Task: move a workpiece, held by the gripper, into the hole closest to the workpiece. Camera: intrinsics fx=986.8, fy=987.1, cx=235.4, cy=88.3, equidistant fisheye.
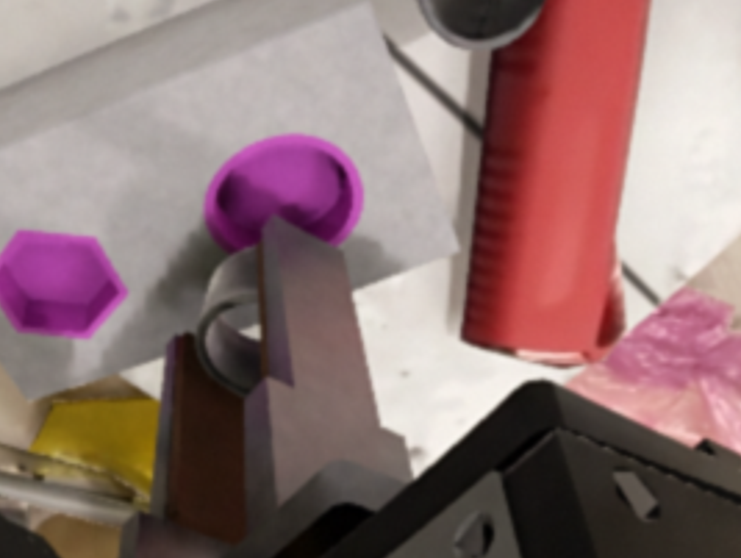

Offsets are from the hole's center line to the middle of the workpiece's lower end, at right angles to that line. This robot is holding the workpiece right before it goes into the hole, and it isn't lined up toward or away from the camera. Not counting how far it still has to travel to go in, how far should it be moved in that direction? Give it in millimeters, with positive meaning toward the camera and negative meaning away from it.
+14.0 mm
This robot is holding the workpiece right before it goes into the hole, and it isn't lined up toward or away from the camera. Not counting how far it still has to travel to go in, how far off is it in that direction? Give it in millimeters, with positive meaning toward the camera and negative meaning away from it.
-14.0 mm
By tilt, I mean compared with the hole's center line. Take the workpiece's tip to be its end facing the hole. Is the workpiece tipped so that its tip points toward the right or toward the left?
Its tip points toward the right.
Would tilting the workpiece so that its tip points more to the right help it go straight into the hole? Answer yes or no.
no
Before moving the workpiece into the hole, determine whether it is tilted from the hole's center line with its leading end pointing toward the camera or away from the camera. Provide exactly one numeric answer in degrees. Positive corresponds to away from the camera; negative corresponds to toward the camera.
5
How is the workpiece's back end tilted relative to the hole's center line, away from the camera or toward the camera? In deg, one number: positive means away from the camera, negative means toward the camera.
-5
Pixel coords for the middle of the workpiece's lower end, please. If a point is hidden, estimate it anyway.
[271, 297]
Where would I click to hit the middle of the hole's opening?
[283, 203]
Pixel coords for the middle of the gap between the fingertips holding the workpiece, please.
[251, 304]
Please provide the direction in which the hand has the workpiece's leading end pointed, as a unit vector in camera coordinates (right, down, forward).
[0.16, -0.37, 0.91]
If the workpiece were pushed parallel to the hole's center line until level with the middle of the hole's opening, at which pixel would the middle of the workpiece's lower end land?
[267, 261]
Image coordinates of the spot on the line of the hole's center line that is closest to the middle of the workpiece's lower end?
[288, 237]
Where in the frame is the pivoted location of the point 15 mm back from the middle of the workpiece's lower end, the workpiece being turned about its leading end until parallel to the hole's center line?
[277, 344]
